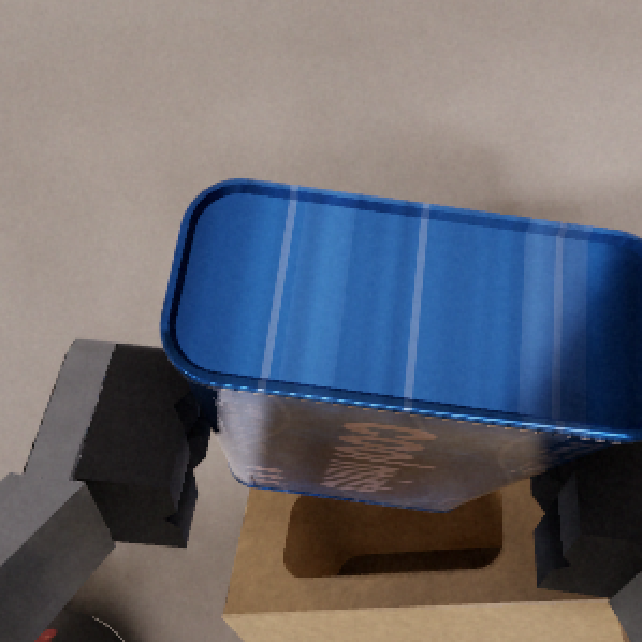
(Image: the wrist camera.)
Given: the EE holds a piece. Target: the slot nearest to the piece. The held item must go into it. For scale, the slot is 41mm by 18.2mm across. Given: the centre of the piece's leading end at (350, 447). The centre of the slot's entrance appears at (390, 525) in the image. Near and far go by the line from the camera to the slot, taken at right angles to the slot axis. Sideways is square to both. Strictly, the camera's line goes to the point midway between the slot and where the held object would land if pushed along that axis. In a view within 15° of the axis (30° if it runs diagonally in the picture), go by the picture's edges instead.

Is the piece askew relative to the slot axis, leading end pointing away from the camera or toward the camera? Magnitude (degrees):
away, 35°
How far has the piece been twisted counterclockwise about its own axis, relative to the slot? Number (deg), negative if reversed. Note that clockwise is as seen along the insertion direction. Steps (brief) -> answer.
Across its leading end, its midline runs from (232, 431) to (469, 463)
Matched to the slot, that would run from (230, 440) to (469, 454)
So it's rolled about 4° clockwise
Final answer: -4
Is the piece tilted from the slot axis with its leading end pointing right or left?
left
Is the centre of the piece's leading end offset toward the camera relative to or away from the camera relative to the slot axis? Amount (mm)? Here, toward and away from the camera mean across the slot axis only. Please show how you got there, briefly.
Leading end at (350, 447), slot at (390, 525)
Gap along the axis ≈ 22.1 mm
Pushed straight in, it lands at (389, 515)
Its miss has a component of 8.5 px away from the camera
Scale that way ≈ 4.75 px/mm
Offset = 8.5 / 4.75 = 1.8 mm
Final answer: away, 1.8 mm
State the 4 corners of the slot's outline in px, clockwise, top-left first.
(294, 490), (500, 471), (504, 567), (279, 579)
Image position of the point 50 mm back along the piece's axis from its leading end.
(384, 381)
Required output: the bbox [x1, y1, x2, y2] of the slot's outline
[279, 471, 504, 579]
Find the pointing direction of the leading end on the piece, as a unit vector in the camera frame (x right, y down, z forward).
[-0.06, 0.37, 0.93]
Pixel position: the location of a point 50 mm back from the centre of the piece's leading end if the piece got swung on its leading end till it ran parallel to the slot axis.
(226, 227)
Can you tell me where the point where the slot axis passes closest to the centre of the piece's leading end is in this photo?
(351, 457)
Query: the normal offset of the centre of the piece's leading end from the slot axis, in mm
1.9 mm
